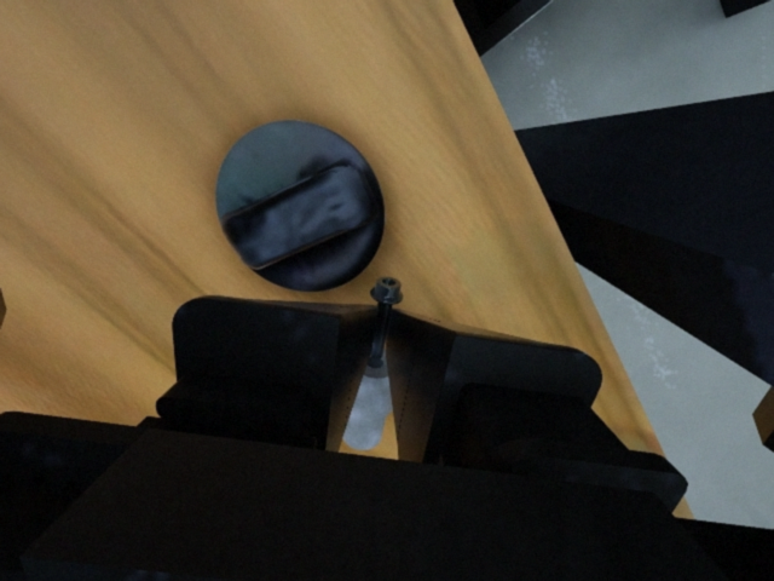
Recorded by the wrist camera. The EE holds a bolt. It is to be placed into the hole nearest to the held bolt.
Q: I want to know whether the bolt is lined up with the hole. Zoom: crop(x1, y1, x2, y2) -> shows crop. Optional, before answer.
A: crop(330, 270, 460, 400)
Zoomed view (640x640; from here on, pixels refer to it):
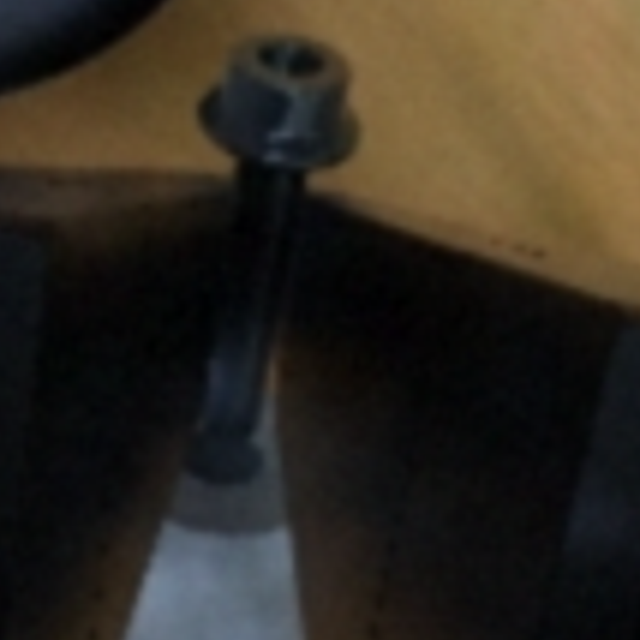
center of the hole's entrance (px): (219, 456)
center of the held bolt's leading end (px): (228, 419)
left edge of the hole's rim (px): (174, 448)
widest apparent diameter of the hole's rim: 88 px
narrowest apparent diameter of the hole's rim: 57 px
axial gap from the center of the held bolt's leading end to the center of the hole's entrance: 3 mm
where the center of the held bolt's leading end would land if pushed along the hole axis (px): (224, 443)

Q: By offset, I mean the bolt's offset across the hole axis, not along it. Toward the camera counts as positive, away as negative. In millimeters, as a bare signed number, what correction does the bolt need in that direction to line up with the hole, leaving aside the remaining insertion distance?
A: 2

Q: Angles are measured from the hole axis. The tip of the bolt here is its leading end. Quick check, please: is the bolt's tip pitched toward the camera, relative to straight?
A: No

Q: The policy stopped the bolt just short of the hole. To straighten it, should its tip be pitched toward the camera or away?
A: Its tip should be pitched toward the camera.
